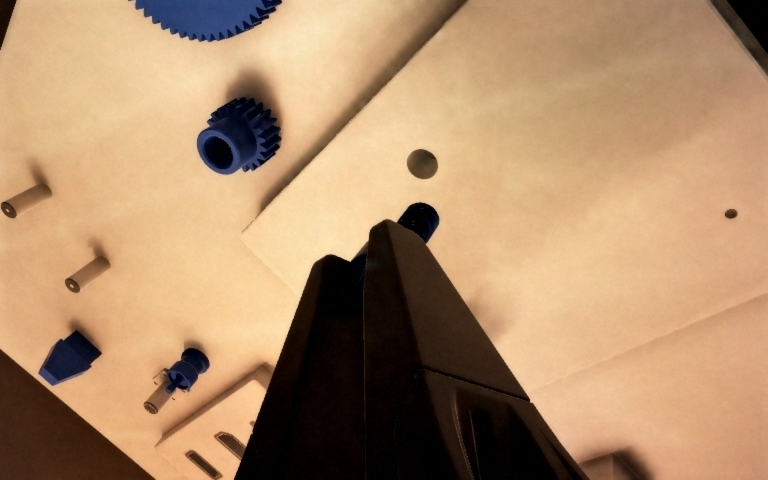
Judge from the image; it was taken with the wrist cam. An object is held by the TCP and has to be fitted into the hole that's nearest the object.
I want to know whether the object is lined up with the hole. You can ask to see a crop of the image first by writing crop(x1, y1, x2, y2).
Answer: crop(380, 120, 530, 270)
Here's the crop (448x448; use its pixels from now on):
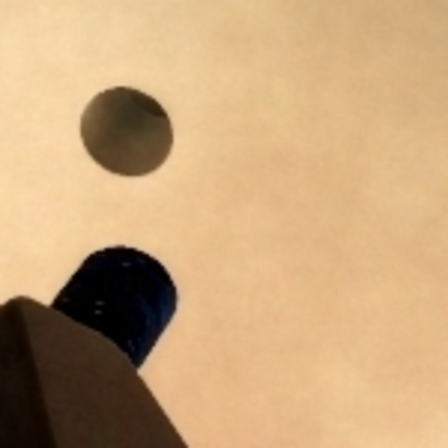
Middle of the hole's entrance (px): (125, 132)
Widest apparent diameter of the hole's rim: 94 px
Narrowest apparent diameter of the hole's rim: 83 px
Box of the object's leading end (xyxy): [77, 243, 178, 336]
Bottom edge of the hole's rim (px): (124, 175)
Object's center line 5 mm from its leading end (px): (105, 320)
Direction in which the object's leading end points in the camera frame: [0.38, -0.48, 0.79]
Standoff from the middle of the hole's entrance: 31.5 mm
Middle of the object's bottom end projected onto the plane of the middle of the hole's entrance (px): (224, 127)

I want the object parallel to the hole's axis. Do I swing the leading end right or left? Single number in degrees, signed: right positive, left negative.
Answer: -3

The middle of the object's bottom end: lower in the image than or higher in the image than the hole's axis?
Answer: Higher

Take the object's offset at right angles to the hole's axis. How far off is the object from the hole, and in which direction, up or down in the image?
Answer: 2.0 mm up
